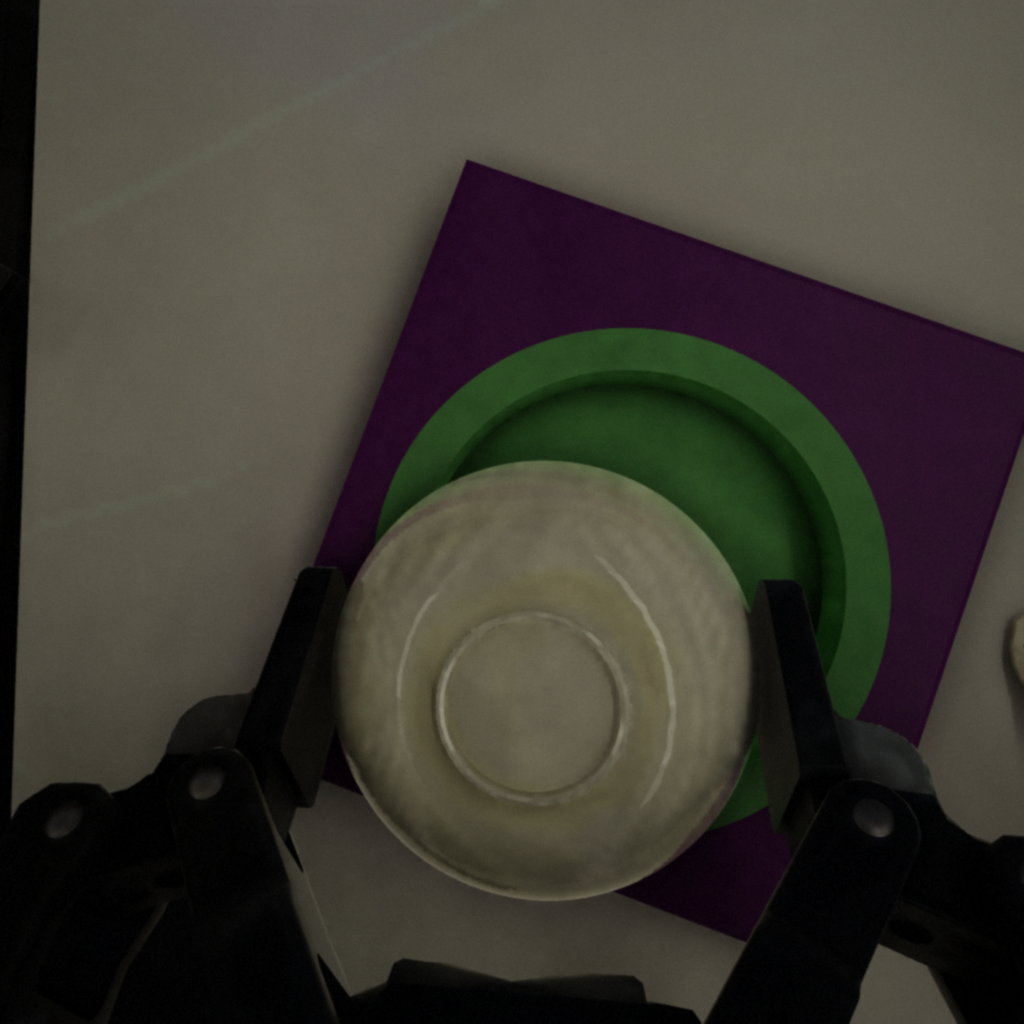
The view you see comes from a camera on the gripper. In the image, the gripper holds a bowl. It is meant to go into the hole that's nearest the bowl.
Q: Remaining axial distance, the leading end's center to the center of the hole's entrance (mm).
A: Hard to tell when looking along the axis: probably 0 to 15 mm. A look from the side would help.
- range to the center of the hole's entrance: 15.6 cm
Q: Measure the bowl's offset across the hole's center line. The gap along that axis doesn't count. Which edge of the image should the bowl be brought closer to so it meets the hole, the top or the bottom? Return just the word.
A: top
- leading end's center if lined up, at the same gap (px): (633, 581)
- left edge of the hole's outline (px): (414, 579)
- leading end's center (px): (543, 668)
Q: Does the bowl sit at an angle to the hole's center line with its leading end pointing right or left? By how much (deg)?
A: 4° right
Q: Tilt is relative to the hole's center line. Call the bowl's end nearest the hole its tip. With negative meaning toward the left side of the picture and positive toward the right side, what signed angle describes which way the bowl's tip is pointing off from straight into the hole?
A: +4°
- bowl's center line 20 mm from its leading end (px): (537, 684)
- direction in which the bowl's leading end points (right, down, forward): [0.09, 0.06, 0.99]
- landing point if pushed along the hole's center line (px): (543, 663)
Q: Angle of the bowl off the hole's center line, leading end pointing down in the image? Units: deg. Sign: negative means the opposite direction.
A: 1
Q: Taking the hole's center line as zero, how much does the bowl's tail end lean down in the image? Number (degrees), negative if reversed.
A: -1
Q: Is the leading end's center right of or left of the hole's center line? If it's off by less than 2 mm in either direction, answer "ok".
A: left
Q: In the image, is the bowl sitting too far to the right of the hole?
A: No
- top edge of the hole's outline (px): (627, 367)
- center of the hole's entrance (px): (629, 580)
